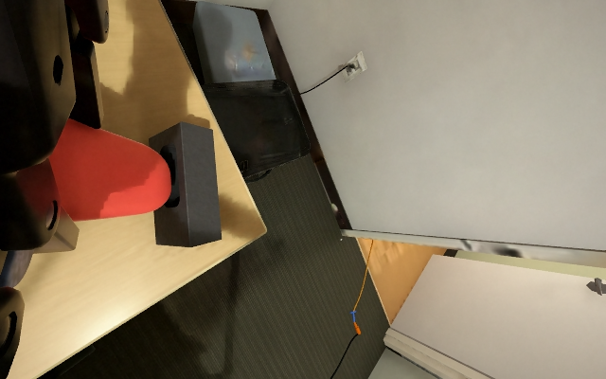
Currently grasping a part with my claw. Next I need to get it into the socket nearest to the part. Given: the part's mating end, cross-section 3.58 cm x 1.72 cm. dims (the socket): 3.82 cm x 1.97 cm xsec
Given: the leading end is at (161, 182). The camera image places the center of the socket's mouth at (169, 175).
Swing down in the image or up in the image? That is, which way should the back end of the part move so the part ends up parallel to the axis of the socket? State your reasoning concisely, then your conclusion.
Leading end at (161, 182)
30 mm back along its center line: (101, 175)
If it were straight, that would be at (87, 181)
The difference has a component of 7.0 px up in the image
At about 2.26 px/mm, that's 7.0 / 2.26 = 3.1 mm
Its back end leans asin(3.1 / 30) = 6° that way, so its leading end points down in the image
Answer: Down
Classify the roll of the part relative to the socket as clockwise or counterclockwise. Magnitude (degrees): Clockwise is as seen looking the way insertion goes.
3° counterclockwise
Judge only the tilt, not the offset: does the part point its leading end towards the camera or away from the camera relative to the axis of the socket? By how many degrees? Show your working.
If it were straight, the part would be seen about 66° from end-on
It's seen about 47° from end-on
Its back end leans 66 - 47 = 19° towards the camera, so its leading end points away from the camera
Answer: 19° away
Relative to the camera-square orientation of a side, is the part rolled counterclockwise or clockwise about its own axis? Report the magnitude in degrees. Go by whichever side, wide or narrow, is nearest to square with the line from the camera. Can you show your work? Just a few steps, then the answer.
Across its leading end, its midline runs from (160, 166) to (162, 199)
Square to the camera, that would run from (164, 165) to (159, 199)
So it's rolled about 15° counterclockwise
Answer: 15° counterclockwise
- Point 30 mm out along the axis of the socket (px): (100, 173)
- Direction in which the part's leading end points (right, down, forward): [0.20, 0.07, 0.98]
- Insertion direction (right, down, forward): [0.52, -0.02, 0.86]
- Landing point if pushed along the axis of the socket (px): (170, 182)
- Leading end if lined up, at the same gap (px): (160, 175)
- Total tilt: 20°
